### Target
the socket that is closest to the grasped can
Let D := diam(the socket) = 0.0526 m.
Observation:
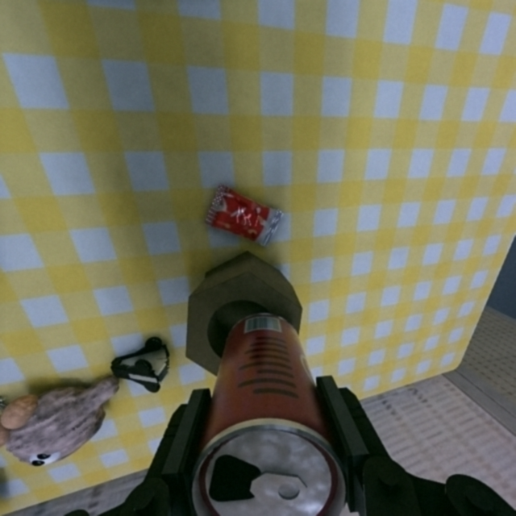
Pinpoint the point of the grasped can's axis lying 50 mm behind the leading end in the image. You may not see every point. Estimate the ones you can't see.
[265, 405]
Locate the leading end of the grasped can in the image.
[263, 346]
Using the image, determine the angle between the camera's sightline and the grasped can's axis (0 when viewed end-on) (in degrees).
31°
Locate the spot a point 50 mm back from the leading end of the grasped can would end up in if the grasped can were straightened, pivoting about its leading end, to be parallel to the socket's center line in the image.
[264, 406]
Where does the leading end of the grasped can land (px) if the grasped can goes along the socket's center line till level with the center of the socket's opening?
[262, 335]
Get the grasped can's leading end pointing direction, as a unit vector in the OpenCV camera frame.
[0.00, -0.17, 0.99]
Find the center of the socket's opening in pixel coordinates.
[242, 333]
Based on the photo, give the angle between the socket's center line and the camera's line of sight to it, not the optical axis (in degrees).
29°
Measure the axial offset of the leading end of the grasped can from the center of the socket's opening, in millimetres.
14.3 mm
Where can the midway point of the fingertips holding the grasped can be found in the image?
[264, 406]
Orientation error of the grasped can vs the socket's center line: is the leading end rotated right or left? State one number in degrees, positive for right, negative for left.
-1
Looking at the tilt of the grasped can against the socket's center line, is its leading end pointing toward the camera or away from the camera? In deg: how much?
away, 1°
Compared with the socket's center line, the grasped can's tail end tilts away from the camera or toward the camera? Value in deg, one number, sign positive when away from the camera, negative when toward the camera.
-1
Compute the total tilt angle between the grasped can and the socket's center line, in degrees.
1°
